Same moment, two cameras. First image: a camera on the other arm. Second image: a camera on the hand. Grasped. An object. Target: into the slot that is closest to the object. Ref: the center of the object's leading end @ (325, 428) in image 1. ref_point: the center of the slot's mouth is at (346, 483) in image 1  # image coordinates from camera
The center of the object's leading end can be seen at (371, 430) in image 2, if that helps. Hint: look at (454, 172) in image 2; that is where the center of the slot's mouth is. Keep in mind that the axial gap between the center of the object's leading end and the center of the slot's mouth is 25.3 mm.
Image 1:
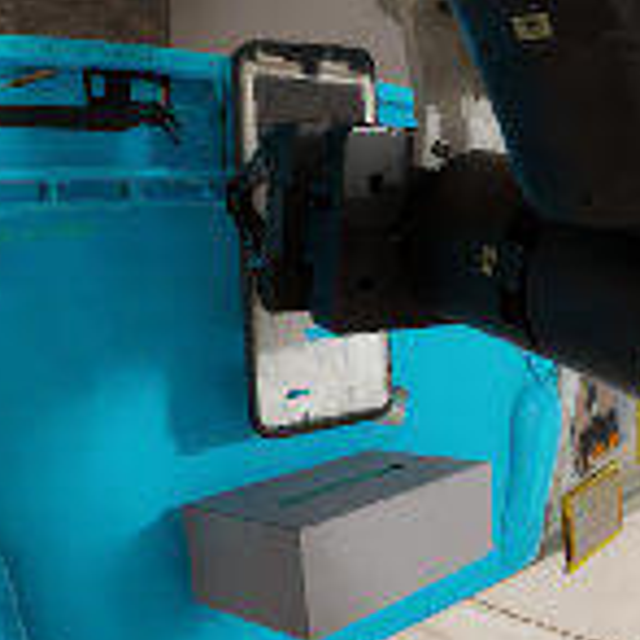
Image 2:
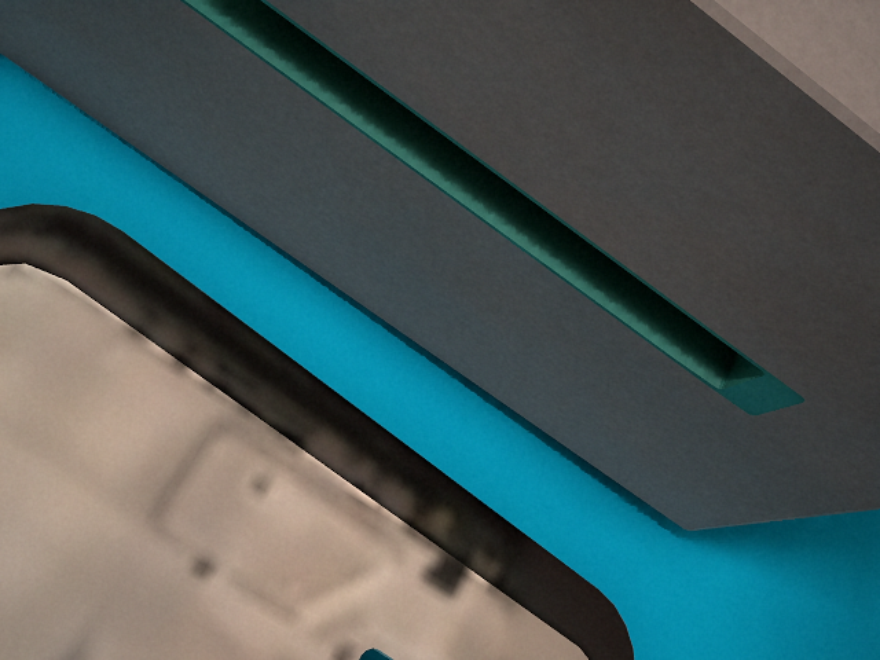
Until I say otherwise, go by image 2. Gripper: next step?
Twist the object 10 degrees counterclockwise, as seen from its tail end. Move the object 6 mm left and 4 mm to the near side. Then slide it straight in.

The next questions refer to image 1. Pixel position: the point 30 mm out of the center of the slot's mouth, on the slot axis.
(341, 416)

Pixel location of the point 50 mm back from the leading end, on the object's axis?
(317, 313)

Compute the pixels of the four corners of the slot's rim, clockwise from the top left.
(279, 501), (392, 465), (405, 466), (292, 503)

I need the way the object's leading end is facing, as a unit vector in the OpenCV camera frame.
[0.07, 0.97, 0.25]

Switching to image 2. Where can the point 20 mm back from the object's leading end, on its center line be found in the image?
(248, 631)

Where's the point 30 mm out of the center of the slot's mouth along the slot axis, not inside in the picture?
(288, 424)

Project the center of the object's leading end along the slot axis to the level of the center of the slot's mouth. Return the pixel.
(496, 226)

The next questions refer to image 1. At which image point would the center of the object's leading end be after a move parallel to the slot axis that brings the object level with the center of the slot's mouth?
(330, 485)
